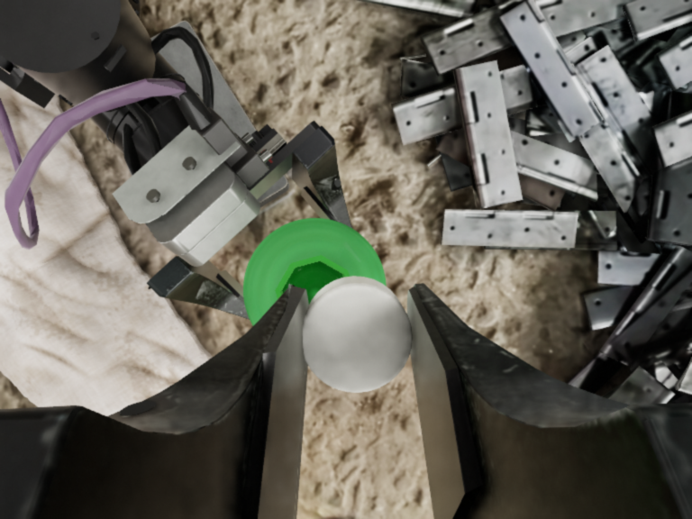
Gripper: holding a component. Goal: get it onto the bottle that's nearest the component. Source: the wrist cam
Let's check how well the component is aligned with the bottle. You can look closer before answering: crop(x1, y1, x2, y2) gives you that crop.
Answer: crop(220, 190, 470, 440)
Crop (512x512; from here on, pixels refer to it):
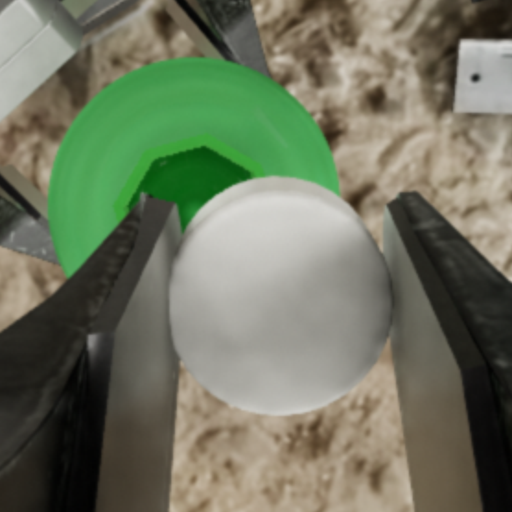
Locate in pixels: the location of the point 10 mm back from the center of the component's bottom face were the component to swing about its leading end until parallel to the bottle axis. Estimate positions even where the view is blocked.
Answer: (282, 285)
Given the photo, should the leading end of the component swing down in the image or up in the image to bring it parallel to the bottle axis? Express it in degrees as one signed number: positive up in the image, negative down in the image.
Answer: -8.1
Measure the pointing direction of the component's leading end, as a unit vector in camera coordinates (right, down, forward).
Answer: [-0.01, -0.10, 0.99]
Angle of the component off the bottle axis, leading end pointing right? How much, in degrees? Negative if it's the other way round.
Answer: 2.8
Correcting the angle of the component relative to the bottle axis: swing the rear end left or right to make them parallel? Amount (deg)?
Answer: 2.8 degrees right
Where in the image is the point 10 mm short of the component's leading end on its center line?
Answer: (278, 296)
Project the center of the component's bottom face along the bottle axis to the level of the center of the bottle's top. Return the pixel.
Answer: (273, 275)
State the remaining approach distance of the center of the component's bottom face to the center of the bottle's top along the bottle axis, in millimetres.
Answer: Hard to tell from nearly end-on: about 0 to 14 mm. A look from the side would help.
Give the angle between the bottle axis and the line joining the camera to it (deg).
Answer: 1.7
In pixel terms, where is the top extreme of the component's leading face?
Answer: (276, 175)
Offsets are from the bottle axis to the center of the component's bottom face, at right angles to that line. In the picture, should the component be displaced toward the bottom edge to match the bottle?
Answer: No
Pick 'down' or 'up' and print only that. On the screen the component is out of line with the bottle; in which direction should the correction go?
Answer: up
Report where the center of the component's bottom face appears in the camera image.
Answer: (276, 278)
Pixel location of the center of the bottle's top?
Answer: (196, 215)
